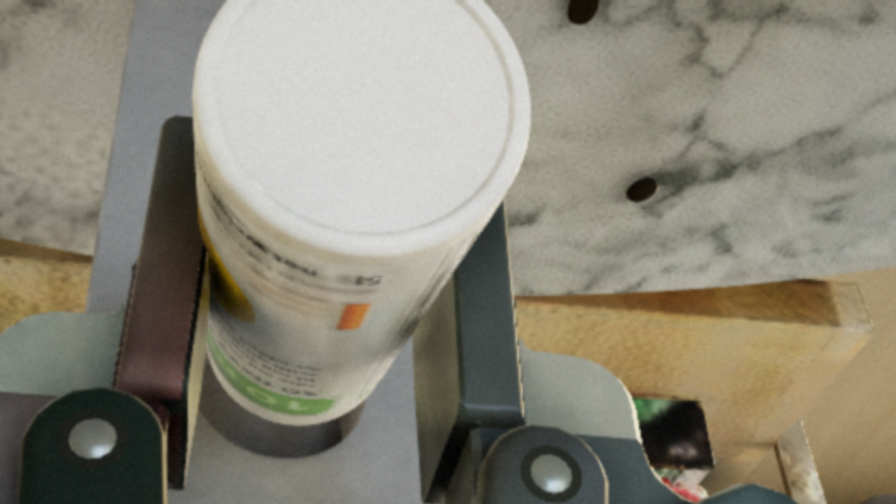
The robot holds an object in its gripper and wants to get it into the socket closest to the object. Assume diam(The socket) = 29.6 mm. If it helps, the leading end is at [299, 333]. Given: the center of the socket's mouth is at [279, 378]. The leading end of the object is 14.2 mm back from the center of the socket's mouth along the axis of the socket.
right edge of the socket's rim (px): [364, 408]
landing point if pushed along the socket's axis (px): [281, 382]

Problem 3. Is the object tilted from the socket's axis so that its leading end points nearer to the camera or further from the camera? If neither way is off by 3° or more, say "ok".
further

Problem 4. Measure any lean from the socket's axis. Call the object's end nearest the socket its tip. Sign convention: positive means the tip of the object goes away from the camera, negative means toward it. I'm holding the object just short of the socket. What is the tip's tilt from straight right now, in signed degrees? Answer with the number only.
22
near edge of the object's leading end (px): [268, 420]
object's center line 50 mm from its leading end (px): [330, 224]

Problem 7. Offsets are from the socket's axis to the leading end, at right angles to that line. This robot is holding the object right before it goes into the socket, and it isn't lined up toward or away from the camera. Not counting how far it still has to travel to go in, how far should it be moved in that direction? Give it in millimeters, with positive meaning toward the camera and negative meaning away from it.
-0.6 mm

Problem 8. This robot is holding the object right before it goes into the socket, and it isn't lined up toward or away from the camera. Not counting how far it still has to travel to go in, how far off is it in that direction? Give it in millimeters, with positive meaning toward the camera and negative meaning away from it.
+0.6 mm
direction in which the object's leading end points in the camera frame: [-0.17, 0.27, 0.95]

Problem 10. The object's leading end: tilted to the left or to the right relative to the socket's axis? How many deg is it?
right, 1°

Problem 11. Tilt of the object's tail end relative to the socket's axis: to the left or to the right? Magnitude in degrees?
left, 1°
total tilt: 22°
